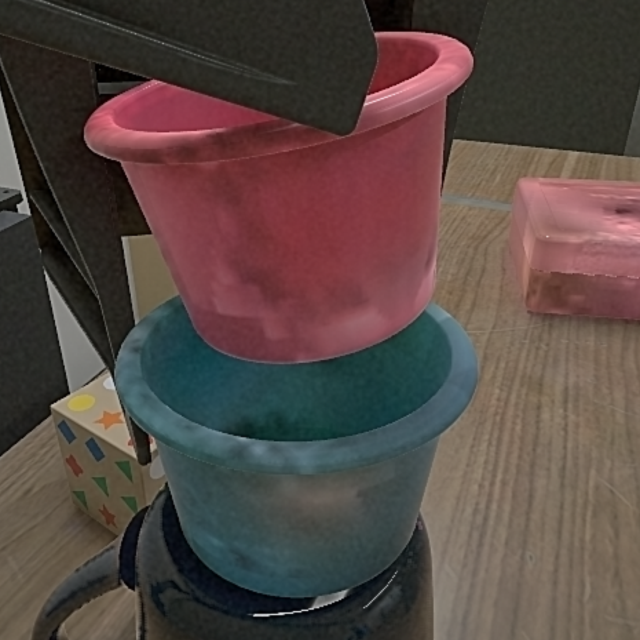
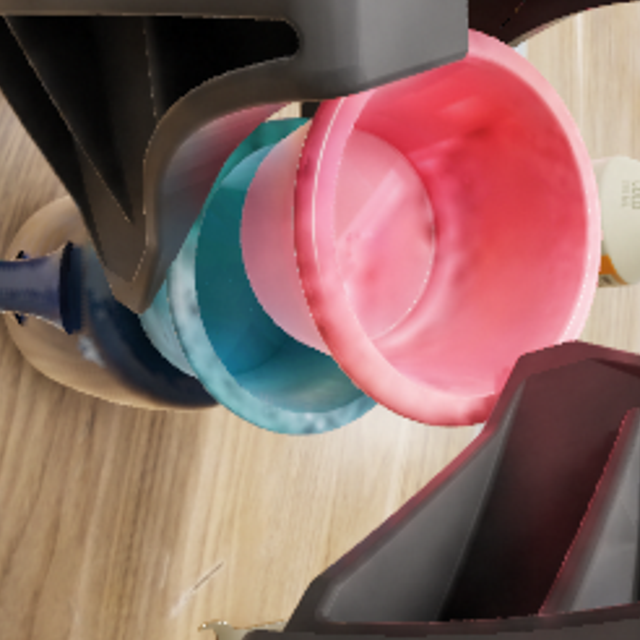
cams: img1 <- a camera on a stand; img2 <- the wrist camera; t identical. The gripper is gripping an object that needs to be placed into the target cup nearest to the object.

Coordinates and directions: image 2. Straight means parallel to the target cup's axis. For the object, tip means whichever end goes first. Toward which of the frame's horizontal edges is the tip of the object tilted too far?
Toward the top edge
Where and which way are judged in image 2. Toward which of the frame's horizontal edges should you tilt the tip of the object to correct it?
Toward the bottom edge
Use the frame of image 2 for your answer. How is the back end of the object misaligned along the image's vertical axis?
Tilted down
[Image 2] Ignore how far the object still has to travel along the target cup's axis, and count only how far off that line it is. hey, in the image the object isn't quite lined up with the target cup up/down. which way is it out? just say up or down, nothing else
up
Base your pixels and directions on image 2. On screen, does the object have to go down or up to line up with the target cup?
Down
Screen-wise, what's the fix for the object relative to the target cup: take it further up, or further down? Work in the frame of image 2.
Take it further down on the screen.
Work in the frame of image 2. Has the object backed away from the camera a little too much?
Yes
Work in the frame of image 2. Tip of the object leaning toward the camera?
No
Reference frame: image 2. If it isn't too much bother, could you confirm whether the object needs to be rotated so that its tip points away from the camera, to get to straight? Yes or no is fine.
No
